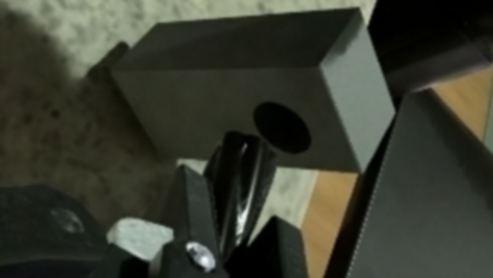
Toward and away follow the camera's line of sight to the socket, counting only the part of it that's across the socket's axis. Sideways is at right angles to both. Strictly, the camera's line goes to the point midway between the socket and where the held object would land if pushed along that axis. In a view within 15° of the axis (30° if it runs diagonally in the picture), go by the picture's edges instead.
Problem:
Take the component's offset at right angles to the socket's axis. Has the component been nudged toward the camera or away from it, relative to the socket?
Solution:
Toward it

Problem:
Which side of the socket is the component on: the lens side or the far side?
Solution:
the lens side

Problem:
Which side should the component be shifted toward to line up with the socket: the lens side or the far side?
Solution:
the far side

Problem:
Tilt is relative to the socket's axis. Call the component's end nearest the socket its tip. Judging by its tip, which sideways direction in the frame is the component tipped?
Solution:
Left

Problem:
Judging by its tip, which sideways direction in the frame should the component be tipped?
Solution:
Right
